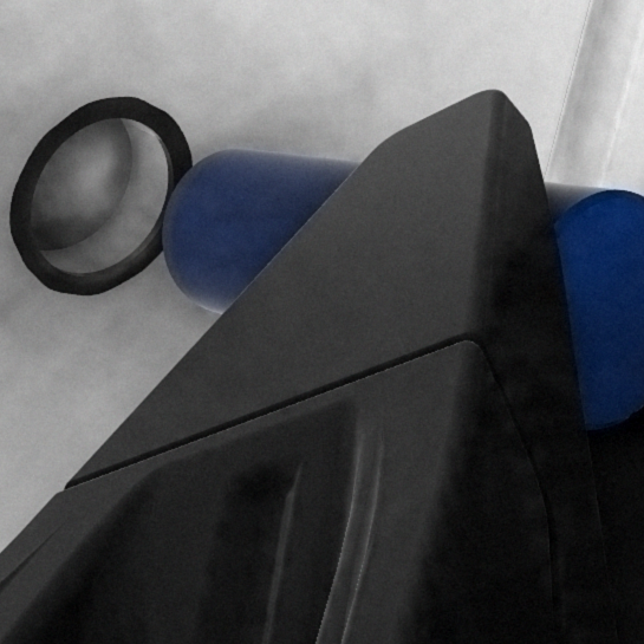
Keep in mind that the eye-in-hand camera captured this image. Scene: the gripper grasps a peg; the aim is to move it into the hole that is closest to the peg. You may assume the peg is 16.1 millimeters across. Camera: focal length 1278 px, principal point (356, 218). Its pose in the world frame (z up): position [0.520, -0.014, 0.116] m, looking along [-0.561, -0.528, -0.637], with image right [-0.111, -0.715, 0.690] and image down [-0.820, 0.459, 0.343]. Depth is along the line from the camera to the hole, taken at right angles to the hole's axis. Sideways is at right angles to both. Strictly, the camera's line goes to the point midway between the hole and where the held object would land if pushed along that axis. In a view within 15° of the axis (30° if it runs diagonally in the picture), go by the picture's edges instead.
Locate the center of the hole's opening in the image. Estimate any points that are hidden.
(105, 198)

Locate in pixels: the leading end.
(234, 230)

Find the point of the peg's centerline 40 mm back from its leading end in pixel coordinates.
(516, 290)

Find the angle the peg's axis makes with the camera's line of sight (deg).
31.3°

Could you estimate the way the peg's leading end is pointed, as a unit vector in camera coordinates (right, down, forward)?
[-0.59, -0.10, 0.80]

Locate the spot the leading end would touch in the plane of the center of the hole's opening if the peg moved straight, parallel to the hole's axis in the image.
(147, 182)

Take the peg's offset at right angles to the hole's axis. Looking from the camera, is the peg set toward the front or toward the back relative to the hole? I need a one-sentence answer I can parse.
It is set toward the back.

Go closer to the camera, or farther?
Closer.

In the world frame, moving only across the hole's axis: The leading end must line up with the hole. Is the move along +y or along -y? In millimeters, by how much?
+y, 5 mm

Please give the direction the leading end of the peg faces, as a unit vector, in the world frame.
[-0.30, -0.05, -0.95]

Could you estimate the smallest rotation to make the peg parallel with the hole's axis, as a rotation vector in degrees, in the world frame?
[3, -18, 0]

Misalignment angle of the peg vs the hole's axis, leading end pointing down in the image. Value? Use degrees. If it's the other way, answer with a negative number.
8.4

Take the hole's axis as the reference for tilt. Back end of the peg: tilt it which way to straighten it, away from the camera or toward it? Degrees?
Away from the camera, 15.8°

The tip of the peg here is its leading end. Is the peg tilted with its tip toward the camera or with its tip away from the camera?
It's tilted 15.8° with its tip away from the camera.
